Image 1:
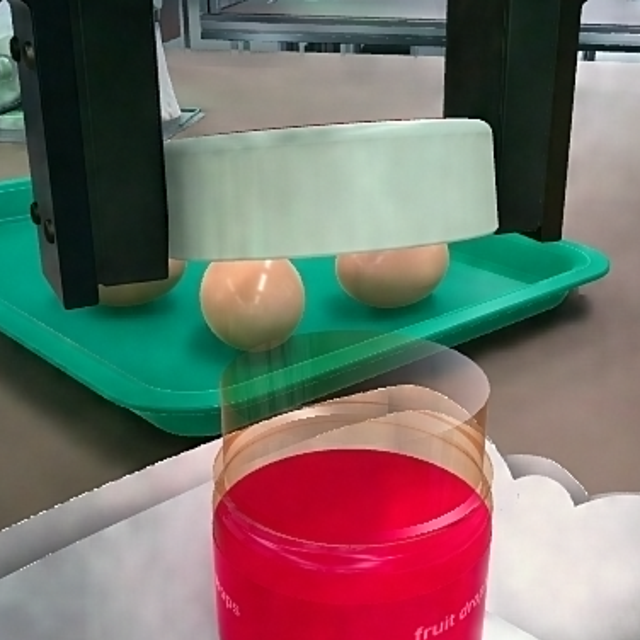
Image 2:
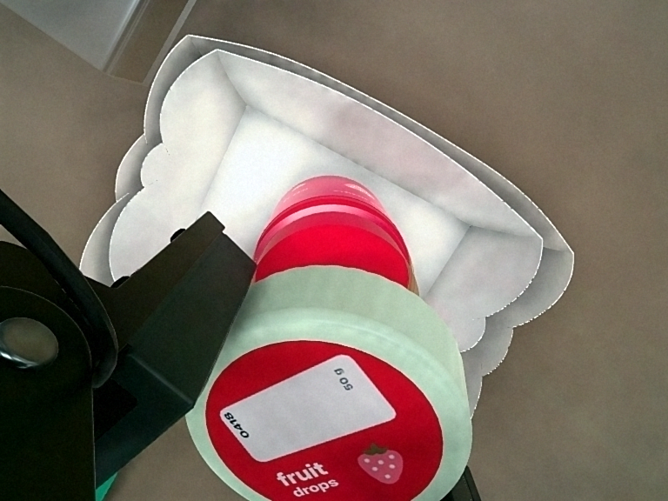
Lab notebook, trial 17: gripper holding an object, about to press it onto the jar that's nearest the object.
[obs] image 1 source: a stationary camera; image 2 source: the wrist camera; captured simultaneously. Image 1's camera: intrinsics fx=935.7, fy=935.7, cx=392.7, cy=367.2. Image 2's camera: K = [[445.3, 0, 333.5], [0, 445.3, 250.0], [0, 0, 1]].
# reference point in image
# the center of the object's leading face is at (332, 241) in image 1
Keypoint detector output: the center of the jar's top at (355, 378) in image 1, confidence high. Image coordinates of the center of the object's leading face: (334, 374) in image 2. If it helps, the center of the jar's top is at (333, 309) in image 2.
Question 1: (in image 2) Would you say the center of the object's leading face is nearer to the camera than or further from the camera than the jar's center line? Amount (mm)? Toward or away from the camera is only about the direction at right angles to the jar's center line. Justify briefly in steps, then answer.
Image 2: leading end at (334, 374), jar at (333, 309)
Image 1: leading end at (332, 241), jar at (355, 378)
Let g be the gap along the axis, d the offset away from image 2's camera, and s the offset to the right in image 2
s ≈ -0.6 mm
In image 2 it looks 14.3 mm out along the axis: 0.42 g + 0.91 d + 0.01 s = 14.3
In image 1 it looks 23.0 mm out along the axis: 0.91 g + 0.09 d - 0.41 s = 23.0
Solving: g = 24.6 mm, d = 4.4 mm
Answer: further, 4.4 mm

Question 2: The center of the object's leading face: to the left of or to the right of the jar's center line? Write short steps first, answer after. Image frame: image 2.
Leading end at (334, 374), jar at (333, 309)
Gap along the axis ≈ 24.6 mm
Pushed straight on, it lands at (331, 324)
Its miss has a component of 2.2 px to the left
Scale that way ≈ 3.67 px/mm
Offset = 2.2 / 3.67 = 0.6 mm
Answer: left

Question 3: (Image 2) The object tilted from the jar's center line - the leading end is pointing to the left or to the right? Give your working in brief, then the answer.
Leading end at (334, 374)
10 mm back along its center line: (327, 408)
If it were straight, that would be at (336, 402)
The difference has a component of 9.2 px to the left
At about 4.99 px/mm, that's 9.2 / 4.99 = 1.8 mm
Its rear end leans asin(1.8 / 10) = 10° that way, so its leading end points to the right
Answer: right

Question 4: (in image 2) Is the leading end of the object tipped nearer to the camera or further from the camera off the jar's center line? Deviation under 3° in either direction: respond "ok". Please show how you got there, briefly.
Leading end at (334, 374)
10 mm back along its center line: (327, 408)
If it were straight, that would be at (336, 402)
The difference has a component of 5.8 px further from the camera
At about 4.25 px/mm, that's 5.8 / 4.25 = 1.4 mm
Its rear end leans asin(1.4 / 10) = 8° that way, so its leading end points nearer to the camera
Answer: nearer
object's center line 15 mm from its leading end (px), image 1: (324, 149)
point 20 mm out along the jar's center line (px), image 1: (356, 270)
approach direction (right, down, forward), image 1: [-0.03, 0.91, 0.41]
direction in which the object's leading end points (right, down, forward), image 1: [0.07, 0.97, 0.21]
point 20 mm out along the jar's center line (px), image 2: (335, 346)
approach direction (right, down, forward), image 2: [-0.03, -0.30, 0.95]
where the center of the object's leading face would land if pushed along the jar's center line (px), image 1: (332, 374)
